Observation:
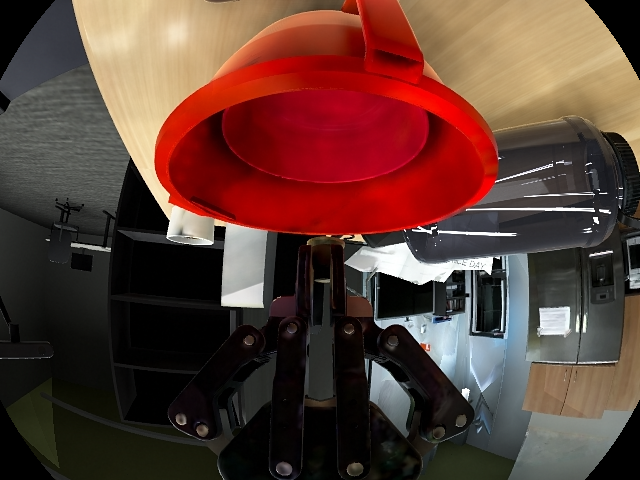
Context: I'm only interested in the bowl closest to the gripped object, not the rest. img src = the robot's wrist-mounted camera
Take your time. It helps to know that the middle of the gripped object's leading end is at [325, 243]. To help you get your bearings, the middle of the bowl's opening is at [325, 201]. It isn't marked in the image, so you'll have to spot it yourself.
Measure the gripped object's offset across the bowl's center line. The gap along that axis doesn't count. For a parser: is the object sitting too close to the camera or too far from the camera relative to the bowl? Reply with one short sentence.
It is too far from the camera.

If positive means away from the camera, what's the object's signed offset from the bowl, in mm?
+30.6 mm
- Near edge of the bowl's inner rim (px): [326, 90]
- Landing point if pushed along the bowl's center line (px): [326, 219]
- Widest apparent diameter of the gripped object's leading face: 38 px
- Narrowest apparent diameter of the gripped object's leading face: 13 px
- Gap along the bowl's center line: 13.8 mm

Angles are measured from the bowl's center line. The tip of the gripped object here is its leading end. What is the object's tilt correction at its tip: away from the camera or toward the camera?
The tip needs 10.7° toward the camera.

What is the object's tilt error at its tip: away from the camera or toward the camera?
The tip is off by 10.7° away from the camera.
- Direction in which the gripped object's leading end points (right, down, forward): [0.03, -0.93, 0.37]

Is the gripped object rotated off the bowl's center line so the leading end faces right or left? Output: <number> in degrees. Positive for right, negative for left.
0.2

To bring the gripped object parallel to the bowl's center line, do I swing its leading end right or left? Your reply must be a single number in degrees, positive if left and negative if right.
0.2
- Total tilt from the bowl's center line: 10.7°
